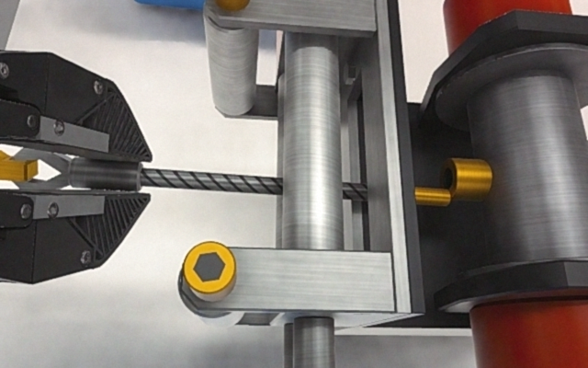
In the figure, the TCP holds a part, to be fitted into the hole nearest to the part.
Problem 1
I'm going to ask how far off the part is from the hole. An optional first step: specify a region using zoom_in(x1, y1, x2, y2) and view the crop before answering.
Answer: zoom_in(410, 140, 510, 240)
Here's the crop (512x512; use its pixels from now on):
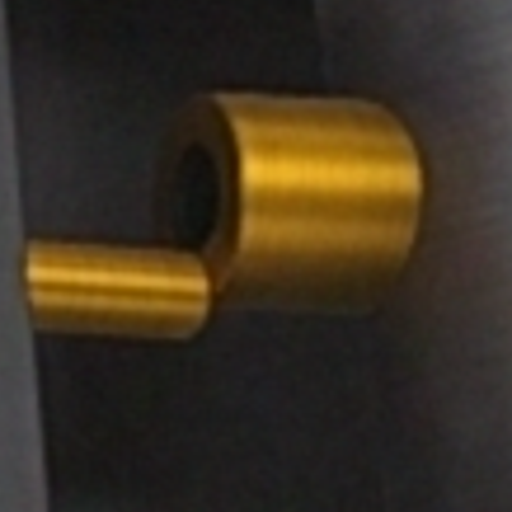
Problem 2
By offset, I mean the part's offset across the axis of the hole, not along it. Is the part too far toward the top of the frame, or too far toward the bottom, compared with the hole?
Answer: Too far toward the bottom
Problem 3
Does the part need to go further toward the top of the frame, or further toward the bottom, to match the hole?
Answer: Further toward the top
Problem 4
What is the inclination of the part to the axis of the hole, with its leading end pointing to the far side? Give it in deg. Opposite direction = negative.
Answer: 4
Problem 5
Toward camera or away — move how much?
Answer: 1.6 mm away from the camera.
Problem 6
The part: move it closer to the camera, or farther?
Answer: Farther
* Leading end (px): (192, 296)
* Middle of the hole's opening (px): (195, 200)
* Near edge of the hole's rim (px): (217, 200)
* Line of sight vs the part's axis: 62°
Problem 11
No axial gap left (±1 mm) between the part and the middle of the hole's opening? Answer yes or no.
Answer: Yes
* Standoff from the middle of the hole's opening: 0.05 cm
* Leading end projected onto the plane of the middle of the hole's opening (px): (198, 296)
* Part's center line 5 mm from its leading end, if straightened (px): (140, 293)
